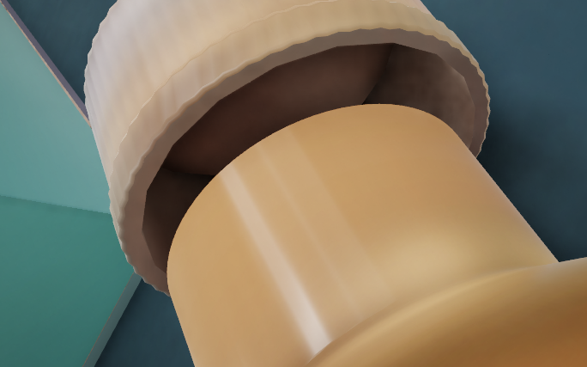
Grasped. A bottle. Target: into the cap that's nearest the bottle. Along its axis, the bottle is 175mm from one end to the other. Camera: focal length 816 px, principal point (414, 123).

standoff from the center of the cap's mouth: 4.1 mm
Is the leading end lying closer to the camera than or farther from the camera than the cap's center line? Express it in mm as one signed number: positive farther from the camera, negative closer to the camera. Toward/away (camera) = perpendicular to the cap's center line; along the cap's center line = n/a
3.3
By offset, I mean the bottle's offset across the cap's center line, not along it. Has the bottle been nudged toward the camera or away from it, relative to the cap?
Away from it
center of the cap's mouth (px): (321, 183)
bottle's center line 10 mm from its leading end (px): (369, 306)
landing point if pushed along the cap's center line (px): (315, 206)
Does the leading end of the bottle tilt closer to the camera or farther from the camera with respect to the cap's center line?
farther
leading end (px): (330, 235)
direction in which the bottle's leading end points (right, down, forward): [-0.45, -0.60, 0.66]
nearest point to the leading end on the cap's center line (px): (337, 212)
